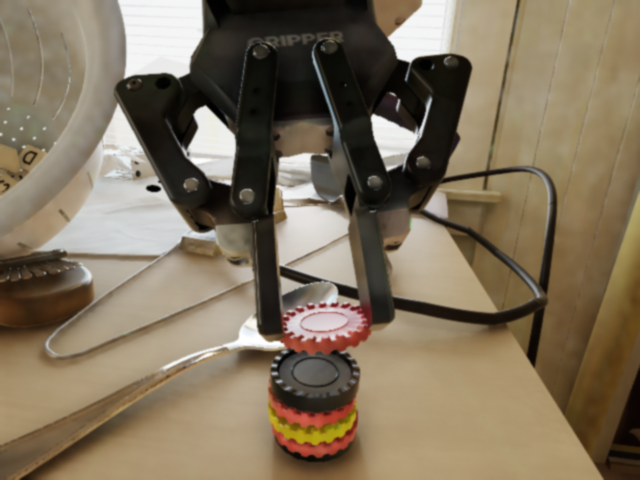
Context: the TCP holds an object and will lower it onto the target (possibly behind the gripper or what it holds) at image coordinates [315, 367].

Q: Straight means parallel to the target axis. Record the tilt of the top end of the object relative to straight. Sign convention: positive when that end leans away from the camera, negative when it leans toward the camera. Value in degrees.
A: 6°

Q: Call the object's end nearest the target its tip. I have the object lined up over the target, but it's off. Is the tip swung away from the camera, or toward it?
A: Toward the camera.

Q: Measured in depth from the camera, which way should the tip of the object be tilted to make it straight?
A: Away from the camera

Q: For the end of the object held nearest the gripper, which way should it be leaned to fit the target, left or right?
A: right

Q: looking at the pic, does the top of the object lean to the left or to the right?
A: left

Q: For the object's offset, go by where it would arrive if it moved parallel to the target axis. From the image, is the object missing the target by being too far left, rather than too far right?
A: No

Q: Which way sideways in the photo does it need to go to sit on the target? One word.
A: left

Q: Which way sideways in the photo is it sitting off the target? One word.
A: right
